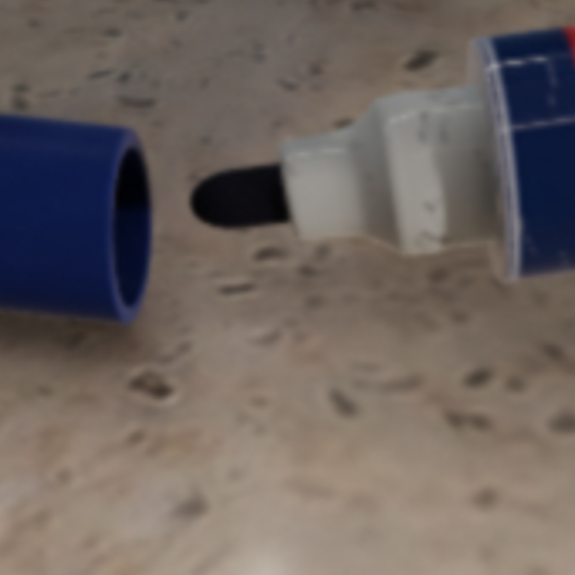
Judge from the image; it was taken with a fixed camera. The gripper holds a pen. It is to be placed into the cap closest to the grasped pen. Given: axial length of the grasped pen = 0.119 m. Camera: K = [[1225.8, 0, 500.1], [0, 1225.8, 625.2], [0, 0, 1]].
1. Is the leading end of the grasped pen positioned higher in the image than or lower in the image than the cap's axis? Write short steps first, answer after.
Leading end at (190, 205), cap at (132, 228)
Gap along the axis ≈ 5.3 mm
Pushed straight in, it lands at (121, 198)
Its miss has a component of 29.4 px up in the image
Scale that way ≈ 13.01 px/mm
Offset = 29.4 / 13.01 = 2.3 mm
So: Higher
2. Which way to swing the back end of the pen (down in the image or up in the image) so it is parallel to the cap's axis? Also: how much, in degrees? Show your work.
Leading end at (190, 205)
20 mm back along its center line: (439, 171)
If it were straight, that would be at (441, 232)
The difference has a component of 60.9 px up in the image
At about 13.11 px/mm, that's 60.9 / 13.11 = 4.6 mm
Its back end leans asin(4.6 / 20) = 13° that way, so its leading end points down in the image
So: Down, 13 degrees
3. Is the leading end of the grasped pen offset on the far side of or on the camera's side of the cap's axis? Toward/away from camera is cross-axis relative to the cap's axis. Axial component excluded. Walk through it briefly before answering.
Leading end at (190, 205), cap at (132, 228)
Gap along the axis ≈ 5.3 mm
Pushed straight in, it lands at (121, 198)
Its miss has a component of 11.0 px towards the camera
Scale that way ≈ 2.97 px/mm
Offset = 11.0 / 2.97 = 3.7 mm
So: Camera's side
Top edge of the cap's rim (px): (133, 147)
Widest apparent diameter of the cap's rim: 158 px
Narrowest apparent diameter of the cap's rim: 35 px
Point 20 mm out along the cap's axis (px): (375, 254)
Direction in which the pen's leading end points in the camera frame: [-0.99, 0.16, -0.07]
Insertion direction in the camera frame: [-0.99, -0.08, -0.08]
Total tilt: 14 degrees
